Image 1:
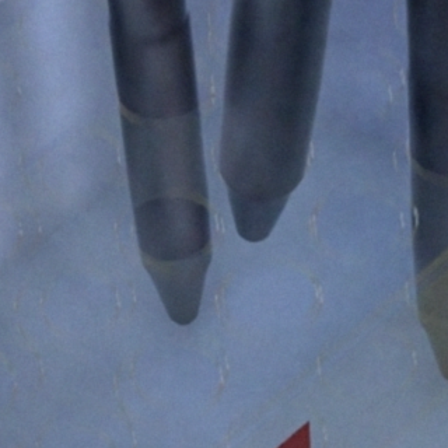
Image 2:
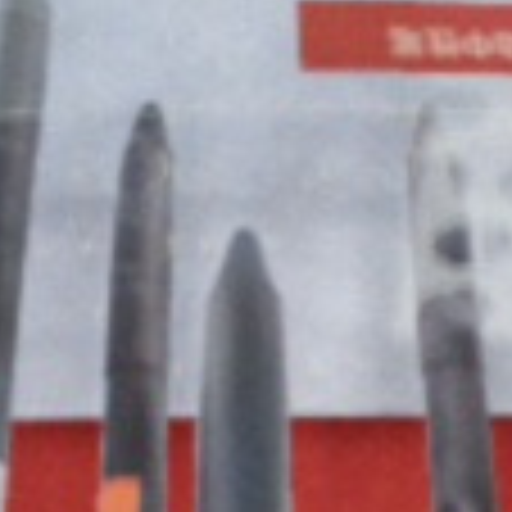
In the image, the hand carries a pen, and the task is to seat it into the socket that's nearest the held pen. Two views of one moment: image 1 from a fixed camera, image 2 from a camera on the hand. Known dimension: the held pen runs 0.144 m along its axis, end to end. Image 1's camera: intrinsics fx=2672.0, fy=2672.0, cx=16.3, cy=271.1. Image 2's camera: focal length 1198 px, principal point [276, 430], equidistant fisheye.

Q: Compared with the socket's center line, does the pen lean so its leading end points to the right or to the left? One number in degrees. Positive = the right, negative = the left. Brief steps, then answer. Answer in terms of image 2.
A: Leading end at [244, 233]
30 mm back along its center line: [243, 410]
If it were straight, that would be at [247, 427]
The difference has a component of 4.2 px to the left
At about 8.38 px/mm, that's 4.2 / 8.38 = 0.5 mm
Its back end leans asin(0.5 / 30) = 1° that way, so its leading end points to the right
Final answer: 1
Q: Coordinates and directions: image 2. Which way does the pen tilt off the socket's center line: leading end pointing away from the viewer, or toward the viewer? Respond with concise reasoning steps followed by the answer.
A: If it were straight, the pen would be seen about 51° from end-on
It's seen about 44° from end-on
Its back end leans 51 - 44 = 7° toward the viewer, so its leading end points away from the viewer
Final answer: away
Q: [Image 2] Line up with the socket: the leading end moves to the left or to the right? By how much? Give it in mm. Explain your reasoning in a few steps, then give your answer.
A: Leading end at [244, 233], socket at [244, 170]
Gap along the axis ≈ 9.1 mm
Pushed straight in, it lands at [243, 182]
Its miss has a component of 1.8 px to the left
Scale that way ≈ 7.26 px/mm
Offset = 1.8 / 7.26 = 0.2 mm
Final answer: right, 0.2 mm
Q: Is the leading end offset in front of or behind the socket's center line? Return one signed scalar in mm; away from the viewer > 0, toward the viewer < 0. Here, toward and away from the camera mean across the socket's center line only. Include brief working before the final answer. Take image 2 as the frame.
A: Image 2: leading end at [244, 233], socket at [244, 170]
Image 1: leading end at [253, 234], socket at [269, 295]
Let g be the gap along the axis, d the offset away from image 2's camera, and s the offset to the right in image 2
s ≈ -0.2 mm
In image 2 it looks 8.5 mm out along the axis: 0.74 g + 0.67 d = 8.5
In image 1 it looks -1.7 mm across the axis (right is positive): -0.72 d - 0.69 s = -1.7
Solving: g = 9.2 mm, d = 2.6 mm
Final answer: 2.6
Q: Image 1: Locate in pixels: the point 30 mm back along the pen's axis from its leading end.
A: [273, 69]
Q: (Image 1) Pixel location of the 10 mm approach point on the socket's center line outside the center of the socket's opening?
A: [267, 241]
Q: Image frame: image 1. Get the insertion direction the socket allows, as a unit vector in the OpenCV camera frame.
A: [0.09, 0.65, 0.76]
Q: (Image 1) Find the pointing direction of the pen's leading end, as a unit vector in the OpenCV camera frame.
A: [0.00, 0.59, 0.81]
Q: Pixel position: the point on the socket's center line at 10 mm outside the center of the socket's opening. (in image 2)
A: [245, 226]
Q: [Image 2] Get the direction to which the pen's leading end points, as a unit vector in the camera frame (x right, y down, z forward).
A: [-0.01, -0.80, 0.59]
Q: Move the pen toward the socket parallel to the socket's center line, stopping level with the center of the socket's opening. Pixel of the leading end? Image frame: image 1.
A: [255, 284]
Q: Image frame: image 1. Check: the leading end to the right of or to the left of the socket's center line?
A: left
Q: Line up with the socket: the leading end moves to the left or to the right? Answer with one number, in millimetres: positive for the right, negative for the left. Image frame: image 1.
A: 1.7
